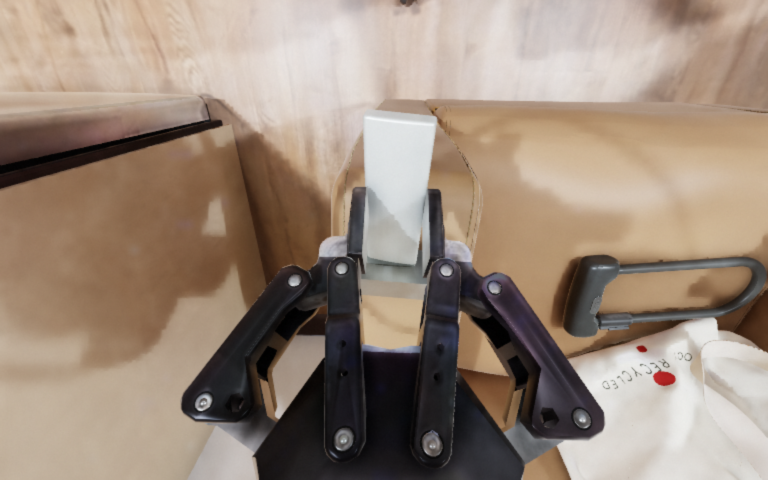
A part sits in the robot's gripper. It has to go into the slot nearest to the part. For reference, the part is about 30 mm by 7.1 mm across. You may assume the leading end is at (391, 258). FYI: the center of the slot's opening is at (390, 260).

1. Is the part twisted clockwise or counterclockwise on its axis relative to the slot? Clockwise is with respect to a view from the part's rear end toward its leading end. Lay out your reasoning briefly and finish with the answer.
Across its leading end, its midline runs from (367, 254) to (416, 262)
Matched to the slot, that would run from (367, 256) to (416, 260)
So it's rolled about 6° clockwise
Final answer: Clockwise
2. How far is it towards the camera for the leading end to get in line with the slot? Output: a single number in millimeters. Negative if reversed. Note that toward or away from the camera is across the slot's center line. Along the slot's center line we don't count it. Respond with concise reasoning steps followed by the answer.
Leading end at (391, 258), slot at (390, 260)
Gap along the axis ≈ 3.6 mm
Pushed straight in, it lands at (391, 261)
Its miss has a component of 0.8 px closer to the camera
Scale that way ≈ 1.38 px/mm
Offset = 0.8 / 1.38 = 0.6 mm
Final answer: -0.6
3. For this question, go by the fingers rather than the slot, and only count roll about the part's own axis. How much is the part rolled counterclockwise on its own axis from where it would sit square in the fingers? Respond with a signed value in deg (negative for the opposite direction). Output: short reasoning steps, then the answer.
Across its leading end, its midline runs from (367, 254) to (416, 262)
Square in the fingers, that would run from (367, 257) to (416, 259)
So it's rolled about 9° clockwise
Final answer: -9
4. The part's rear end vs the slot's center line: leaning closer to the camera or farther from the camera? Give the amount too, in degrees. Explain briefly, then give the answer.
If it were straight, the part would be seen about 32° from end-on
It's seen about 40° from end-on
Its rear end leans 40 - 32 = 8° farther from the camera, so its leading end points closer to the camera
Final answer: 8° farther
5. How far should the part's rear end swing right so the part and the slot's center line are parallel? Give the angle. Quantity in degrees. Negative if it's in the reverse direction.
0
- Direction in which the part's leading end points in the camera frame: [-0.02, 0.68, 0.73]
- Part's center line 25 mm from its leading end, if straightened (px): (393, 234)
